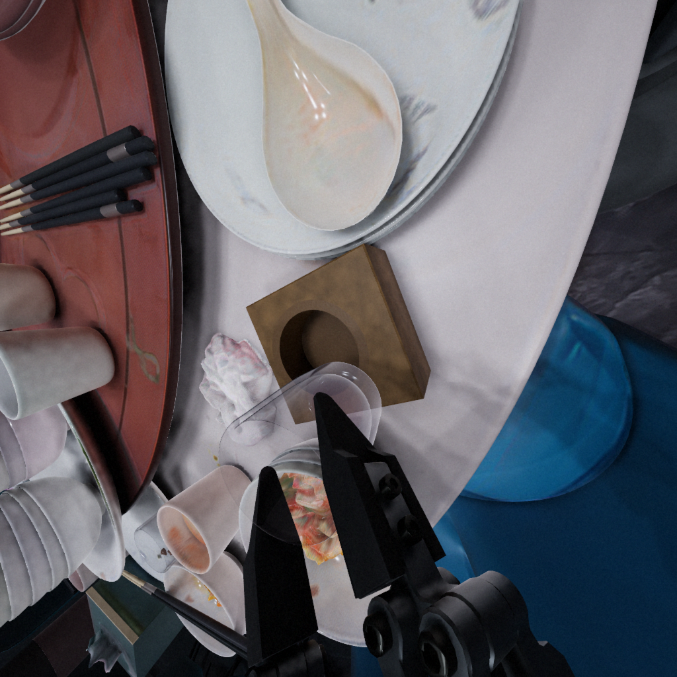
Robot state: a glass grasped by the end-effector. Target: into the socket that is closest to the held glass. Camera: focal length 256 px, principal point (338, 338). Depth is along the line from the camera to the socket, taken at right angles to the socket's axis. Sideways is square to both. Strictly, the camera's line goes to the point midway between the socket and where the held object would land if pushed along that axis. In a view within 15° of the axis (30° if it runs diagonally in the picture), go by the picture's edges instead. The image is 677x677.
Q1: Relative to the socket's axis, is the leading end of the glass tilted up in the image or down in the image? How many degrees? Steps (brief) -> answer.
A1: Leading end at (342, 399)
50 mm back along its center line: (300, 451)
If it were straight, that would be at (297, 449)
The difference has a component of 2.9 px down in the image
At about 2.35 px/mm, that's 2.9 / 2.35 = 1.2 mm
Its rear end leans asin(1.2 / 50) = 1° that way, so its leading end points up in the image
Answer: 1° up

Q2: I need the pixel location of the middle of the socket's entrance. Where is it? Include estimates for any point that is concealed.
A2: (316, 354)

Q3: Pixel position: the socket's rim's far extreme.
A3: (290, 378)

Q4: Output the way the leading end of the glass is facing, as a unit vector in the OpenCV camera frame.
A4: [0.38, -0.23, 0.89]

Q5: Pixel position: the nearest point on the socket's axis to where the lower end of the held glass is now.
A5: (315, 355)

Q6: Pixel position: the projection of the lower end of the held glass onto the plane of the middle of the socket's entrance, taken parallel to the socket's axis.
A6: (343, 398)
